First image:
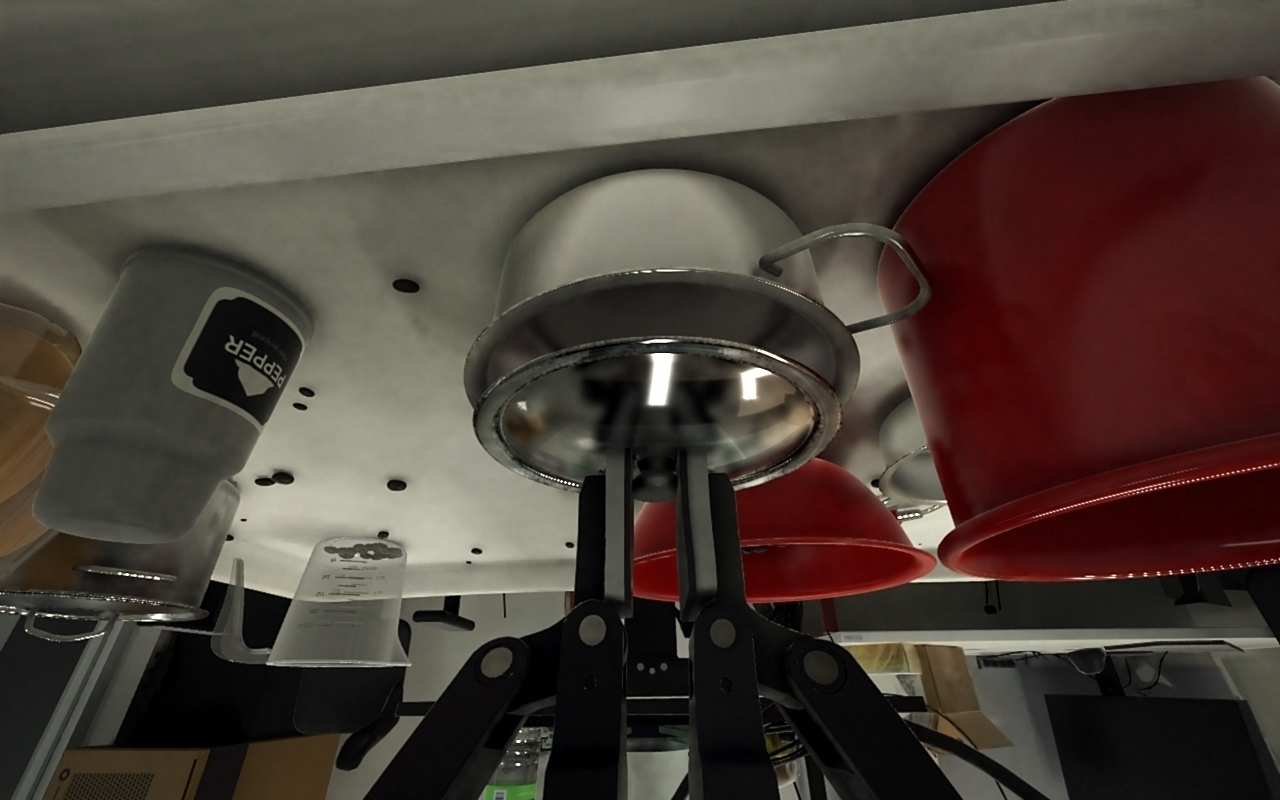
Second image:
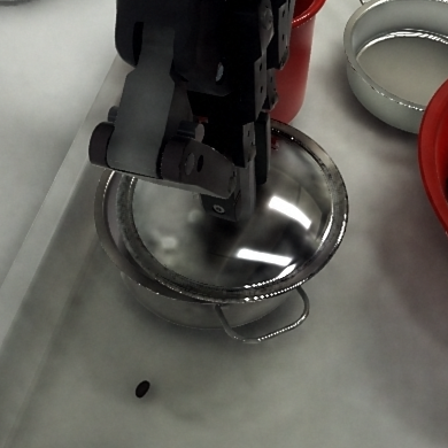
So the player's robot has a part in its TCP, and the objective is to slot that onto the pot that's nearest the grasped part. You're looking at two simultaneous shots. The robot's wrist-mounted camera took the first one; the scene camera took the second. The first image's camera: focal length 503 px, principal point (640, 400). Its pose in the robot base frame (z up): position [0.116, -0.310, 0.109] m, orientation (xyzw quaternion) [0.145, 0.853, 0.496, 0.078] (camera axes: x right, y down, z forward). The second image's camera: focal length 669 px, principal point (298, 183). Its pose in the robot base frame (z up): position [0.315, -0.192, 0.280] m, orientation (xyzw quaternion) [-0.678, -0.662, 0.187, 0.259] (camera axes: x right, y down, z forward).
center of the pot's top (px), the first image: (660, 405)
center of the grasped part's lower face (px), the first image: (655, 435)
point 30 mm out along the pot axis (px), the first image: (664, 517)
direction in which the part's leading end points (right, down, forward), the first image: [-0.01, -0.87, 0.49]
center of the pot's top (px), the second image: (213, 198)
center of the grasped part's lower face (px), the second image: (233, 201)
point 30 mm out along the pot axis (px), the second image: (212, 154)
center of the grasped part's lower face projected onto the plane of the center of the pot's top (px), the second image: (233, 206)
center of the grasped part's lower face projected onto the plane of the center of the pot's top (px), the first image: (655, 421)
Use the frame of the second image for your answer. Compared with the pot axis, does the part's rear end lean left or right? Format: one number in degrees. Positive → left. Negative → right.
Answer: 0
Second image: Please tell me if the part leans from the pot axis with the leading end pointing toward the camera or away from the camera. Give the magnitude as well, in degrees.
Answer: 0°
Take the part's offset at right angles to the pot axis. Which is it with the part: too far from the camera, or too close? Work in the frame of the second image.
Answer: Too close to the camera, 4 mm.
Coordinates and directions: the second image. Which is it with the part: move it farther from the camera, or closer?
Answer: Move it farther from the camera, 4 mm.
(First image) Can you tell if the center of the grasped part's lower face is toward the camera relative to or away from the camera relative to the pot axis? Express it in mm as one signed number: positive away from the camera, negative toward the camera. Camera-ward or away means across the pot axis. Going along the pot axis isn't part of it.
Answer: 9
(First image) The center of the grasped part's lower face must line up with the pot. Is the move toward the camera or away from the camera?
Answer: toward
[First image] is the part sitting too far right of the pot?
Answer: no
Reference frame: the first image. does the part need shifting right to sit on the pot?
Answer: yes
